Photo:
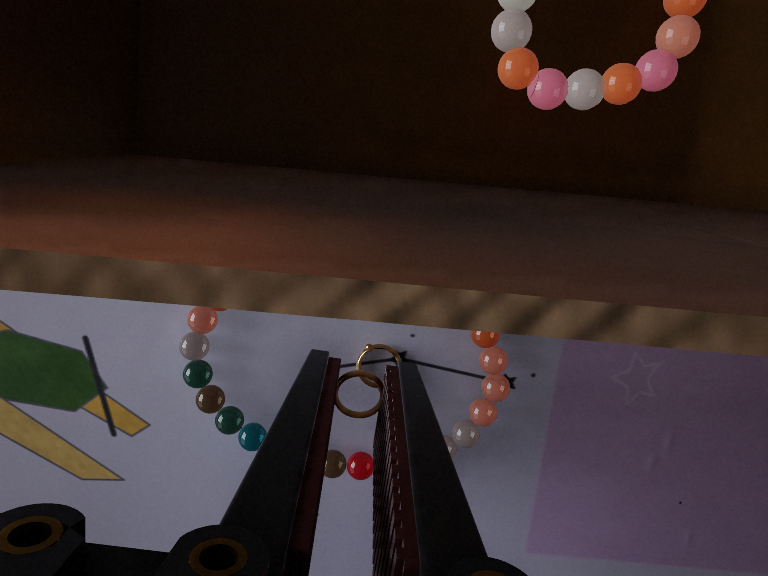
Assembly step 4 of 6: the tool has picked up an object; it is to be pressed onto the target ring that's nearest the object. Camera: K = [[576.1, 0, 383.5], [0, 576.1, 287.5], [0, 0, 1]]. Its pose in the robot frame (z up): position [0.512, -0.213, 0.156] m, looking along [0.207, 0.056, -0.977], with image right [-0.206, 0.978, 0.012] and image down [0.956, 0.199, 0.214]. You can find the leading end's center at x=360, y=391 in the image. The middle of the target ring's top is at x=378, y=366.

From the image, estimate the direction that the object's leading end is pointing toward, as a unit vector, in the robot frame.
[-0.12, -0.02, -0.99]
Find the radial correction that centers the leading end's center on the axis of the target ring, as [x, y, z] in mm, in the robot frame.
[-0.7, 4.3, 0.0]
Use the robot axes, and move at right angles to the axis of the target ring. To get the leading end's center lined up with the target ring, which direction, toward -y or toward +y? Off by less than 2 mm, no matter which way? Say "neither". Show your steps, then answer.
Move to the right ≈ 4.4 mm, along [-0.17, 0.98, 0.00]
Move away from the viewer ≈ 0.0 mm, along [0.98, 0.17, 0.00]
y: 4.4 × 0.98 + 0.0 × 0.17 = 4.3 mm
Final answer: +y
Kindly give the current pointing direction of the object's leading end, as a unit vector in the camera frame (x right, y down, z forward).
[0.00, -0.33, 0.94]
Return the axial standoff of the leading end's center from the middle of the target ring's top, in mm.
18.1
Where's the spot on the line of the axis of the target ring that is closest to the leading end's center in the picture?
x=378, y=392
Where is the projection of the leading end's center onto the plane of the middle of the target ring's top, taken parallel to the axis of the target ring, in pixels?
x=362, y=365
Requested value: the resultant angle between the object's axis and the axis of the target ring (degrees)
7
